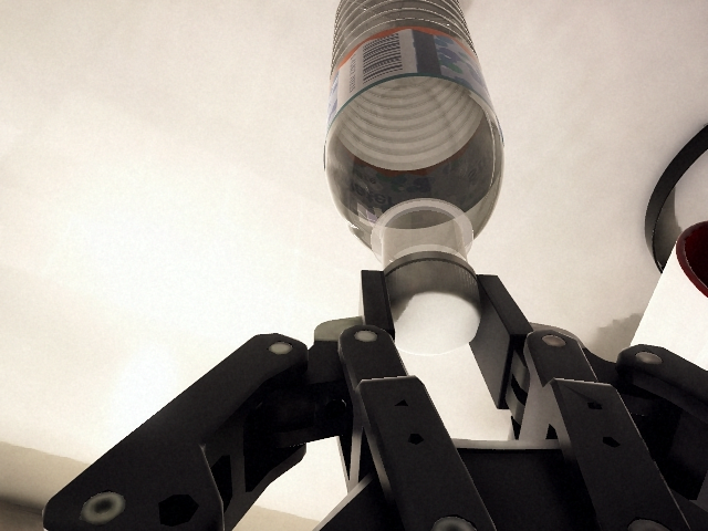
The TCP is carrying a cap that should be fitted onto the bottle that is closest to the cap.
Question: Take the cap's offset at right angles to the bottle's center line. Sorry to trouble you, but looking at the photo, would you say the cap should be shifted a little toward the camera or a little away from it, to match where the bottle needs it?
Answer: toward
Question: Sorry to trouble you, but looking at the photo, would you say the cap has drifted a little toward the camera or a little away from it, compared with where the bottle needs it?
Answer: away
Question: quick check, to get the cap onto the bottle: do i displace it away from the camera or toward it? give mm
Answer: toward the camera, 4.9 mm
